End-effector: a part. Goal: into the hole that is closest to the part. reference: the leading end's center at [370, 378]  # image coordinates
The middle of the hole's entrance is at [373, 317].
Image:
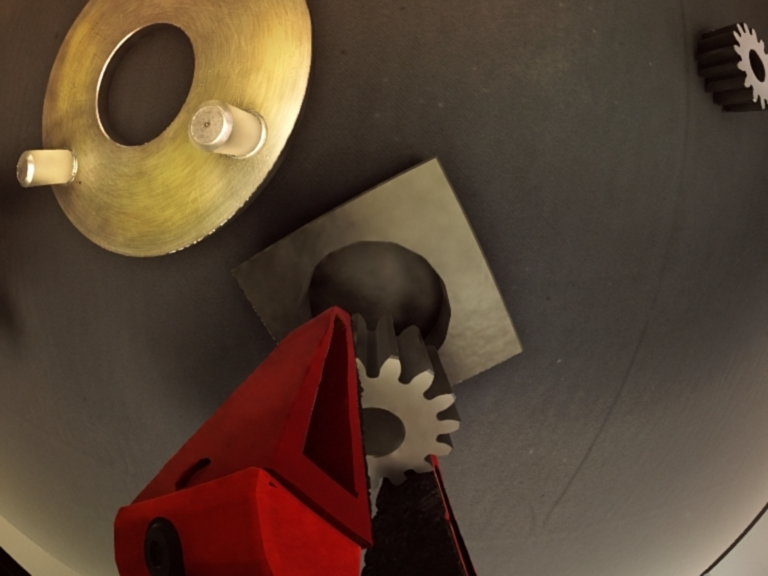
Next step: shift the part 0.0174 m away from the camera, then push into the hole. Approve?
Not yet. That move goes the wrong way. Tilt the part's rear end 3° left, pivoting on its leading end. Shift the part 0.0174 m toward the camera. Then guide it straight in.
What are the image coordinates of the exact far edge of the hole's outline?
[368, 382]
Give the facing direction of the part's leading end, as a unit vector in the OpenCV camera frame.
[-0.04, -0.28, 0.96]
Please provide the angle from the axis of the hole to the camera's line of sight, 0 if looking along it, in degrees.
22
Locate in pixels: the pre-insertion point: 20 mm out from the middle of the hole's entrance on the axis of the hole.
[370, 349]
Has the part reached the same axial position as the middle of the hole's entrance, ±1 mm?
no
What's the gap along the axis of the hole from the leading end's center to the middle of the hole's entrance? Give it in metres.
0.0053 m
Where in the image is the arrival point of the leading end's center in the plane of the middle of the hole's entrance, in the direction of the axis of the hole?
[371, 369]
